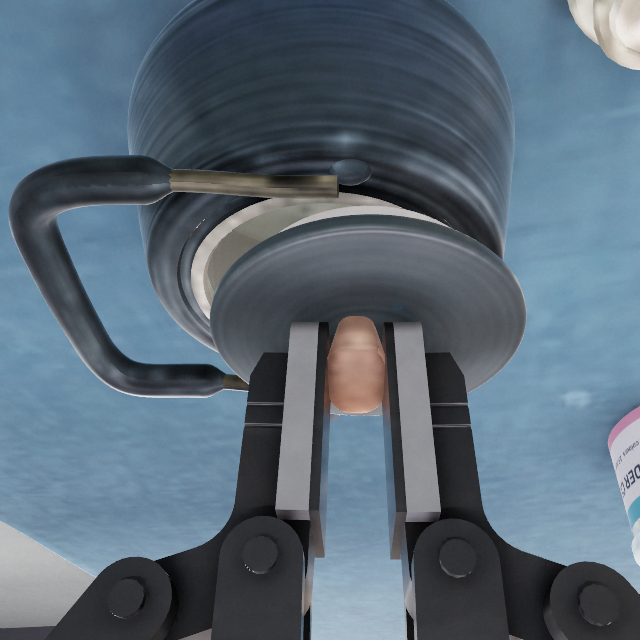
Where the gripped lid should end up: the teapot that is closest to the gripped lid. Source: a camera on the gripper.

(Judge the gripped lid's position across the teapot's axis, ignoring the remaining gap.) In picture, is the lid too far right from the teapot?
Yes

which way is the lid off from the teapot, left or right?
right

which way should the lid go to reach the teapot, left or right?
left

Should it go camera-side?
No.

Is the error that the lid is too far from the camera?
No
